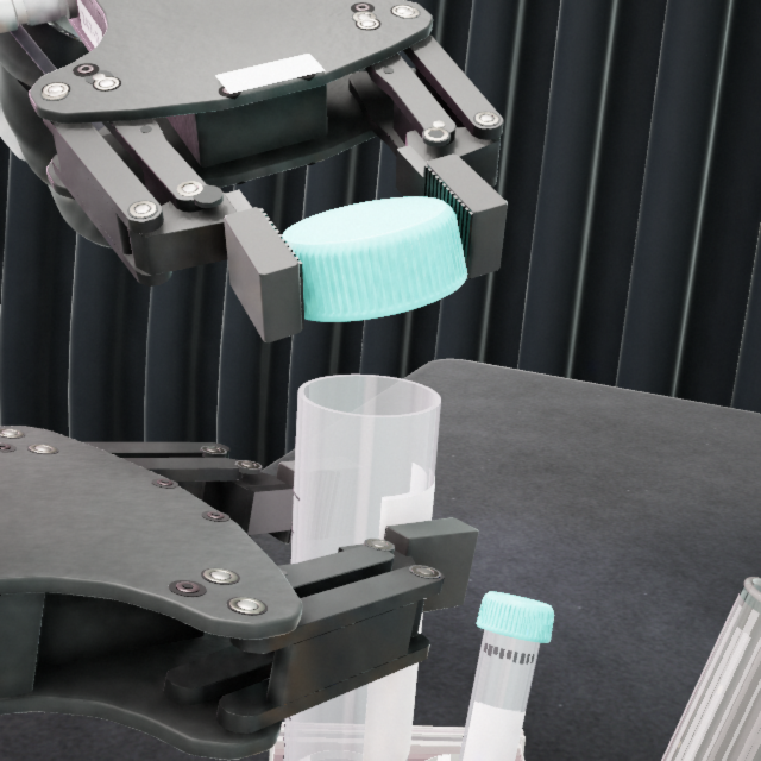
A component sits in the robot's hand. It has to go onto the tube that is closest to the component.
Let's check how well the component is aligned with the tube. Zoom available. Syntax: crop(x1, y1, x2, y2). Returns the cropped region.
crop(240, 140, 520, 420)
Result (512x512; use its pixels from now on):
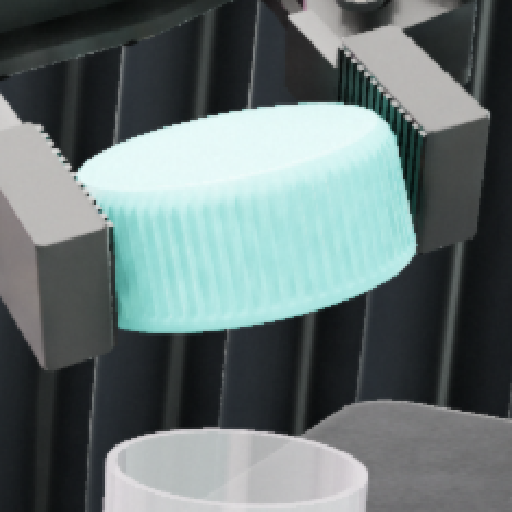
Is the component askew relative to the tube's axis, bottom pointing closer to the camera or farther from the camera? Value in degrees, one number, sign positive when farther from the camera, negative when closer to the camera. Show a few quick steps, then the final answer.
If it were straight, the component would be seen about 78° from end-on
It's seen about 74° from end-on
Its back end leans 78 - 74 = 4° closer to the camera, so its bottom points farther from the camera
Answer: 4
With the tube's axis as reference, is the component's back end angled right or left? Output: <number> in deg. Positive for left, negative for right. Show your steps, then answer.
Bottom at (252, 274)
10 mm back along its center line: (234, 181)
If it were straight, that would be at (258, 178)
The difference has a component of 23.6 px left
At about 9.87 px/mm, that's 23.6 / 9.87 = 2.4 mm
Its back end leans asin(2.4 / 10) = 14° that way, so its bottom points right
Answer: 14
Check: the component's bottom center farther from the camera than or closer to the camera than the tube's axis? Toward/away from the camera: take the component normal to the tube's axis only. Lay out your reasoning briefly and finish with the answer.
Bottom at (252, 274), tube at (237, 465)
Gap along the axis ≈ 21.1 mm
Pushed straight on, it lands at (240, 469)
Its miss has a component of 4.8 px closer to the camera
Scale that way ≈ 2.84 px/mm
Offset = 4.8 / 2.84 = 1.7 mm
Answer: closer
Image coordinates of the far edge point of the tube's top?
(239, 427)
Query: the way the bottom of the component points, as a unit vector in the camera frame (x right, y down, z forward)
[0.18, 0.92, 0.35]
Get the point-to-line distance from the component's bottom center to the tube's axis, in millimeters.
1.7
